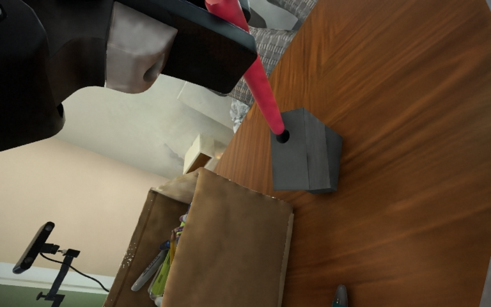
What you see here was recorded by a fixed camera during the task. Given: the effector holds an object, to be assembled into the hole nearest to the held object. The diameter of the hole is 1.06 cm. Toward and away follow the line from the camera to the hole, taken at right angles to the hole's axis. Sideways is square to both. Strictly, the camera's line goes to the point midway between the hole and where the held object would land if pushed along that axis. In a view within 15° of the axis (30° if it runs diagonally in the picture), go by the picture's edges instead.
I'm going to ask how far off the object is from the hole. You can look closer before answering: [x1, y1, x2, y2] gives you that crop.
[220, 70, 320, 170]
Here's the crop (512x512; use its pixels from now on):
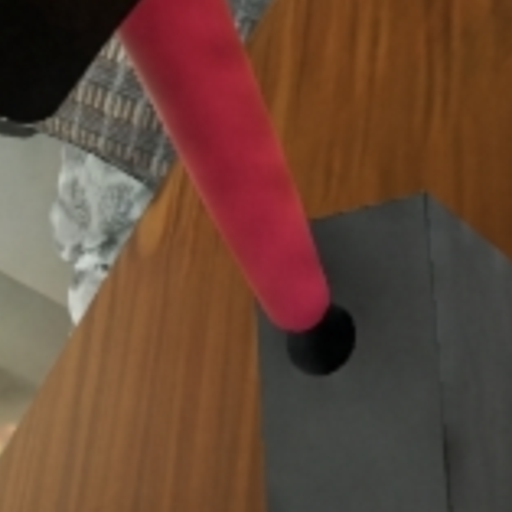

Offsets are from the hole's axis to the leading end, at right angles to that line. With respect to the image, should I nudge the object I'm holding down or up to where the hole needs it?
down

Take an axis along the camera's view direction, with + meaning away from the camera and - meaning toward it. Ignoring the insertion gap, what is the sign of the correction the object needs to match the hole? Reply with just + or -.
-

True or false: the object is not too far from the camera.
False

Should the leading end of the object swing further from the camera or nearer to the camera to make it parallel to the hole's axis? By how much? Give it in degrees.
Nearer, 11 degrees

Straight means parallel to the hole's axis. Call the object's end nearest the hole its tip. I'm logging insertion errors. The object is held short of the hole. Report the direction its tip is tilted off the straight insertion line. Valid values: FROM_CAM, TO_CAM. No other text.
FROM_CAM
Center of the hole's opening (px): (320, 338)
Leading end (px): (300, 307)
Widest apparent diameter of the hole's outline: 77 px
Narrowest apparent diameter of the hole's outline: 67 px
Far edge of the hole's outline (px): (289, 325)
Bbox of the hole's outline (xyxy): [286, 301, 355, 376]
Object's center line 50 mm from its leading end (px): (211, 106)
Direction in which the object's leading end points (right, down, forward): [0.31, 0.27, 0.91]
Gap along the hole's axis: 3 mm
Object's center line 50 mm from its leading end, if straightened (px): (72, 206)
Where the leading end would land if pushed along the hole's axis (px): (310, 311)
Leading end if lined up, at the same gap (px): (310, 334)
